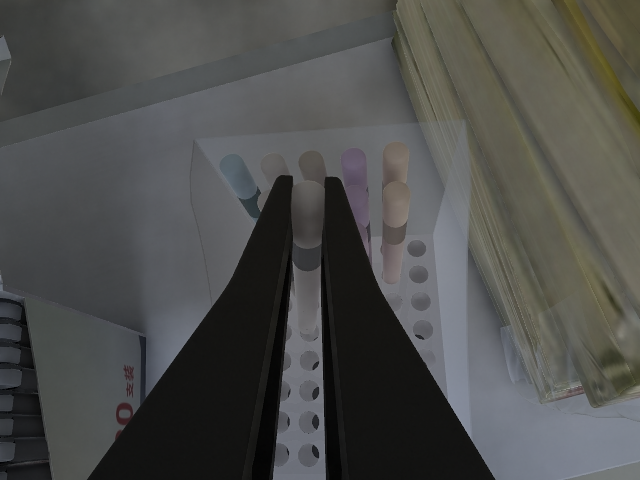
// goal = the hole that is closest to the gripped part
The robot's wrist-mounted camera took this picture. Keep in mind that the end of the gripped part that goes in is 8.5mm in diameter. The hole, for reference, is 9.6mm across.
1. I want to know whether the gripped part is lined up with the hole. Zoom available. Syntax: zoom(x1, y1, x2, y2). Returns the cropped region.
zoom(250, 290, 350, 390)
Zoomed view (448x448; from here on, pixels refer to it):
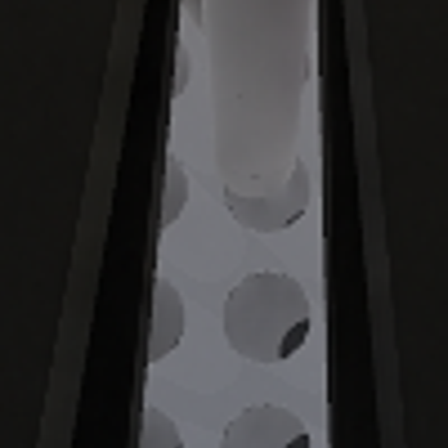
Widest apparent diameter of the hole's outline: 90 px
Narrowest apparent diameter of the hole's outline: 86 px
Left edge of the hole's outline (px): (223, 188)
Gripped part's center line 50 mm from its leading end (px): (256, 42)
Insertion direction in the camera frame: [0.13, 0.35, 0.93]
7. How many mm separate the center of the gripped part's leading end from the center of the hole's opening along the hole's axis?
Unclear from nearly end-on: about 0 to 11 mm. A look from the side would help.
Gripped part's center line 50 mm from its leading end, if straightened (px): (164, 52)
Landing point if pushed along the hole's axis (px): (265, 173)
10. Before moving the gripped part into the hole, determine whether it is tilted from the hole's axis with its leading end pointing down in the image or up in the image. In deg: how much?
Down, 1°
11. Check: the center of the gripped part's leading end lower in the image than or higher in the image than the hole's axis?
Higher
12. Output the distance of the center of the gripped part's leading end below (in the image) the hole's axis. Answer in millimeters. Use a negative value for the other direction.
-2
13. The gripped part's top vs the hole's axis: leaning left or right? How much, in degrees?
Right, 9°
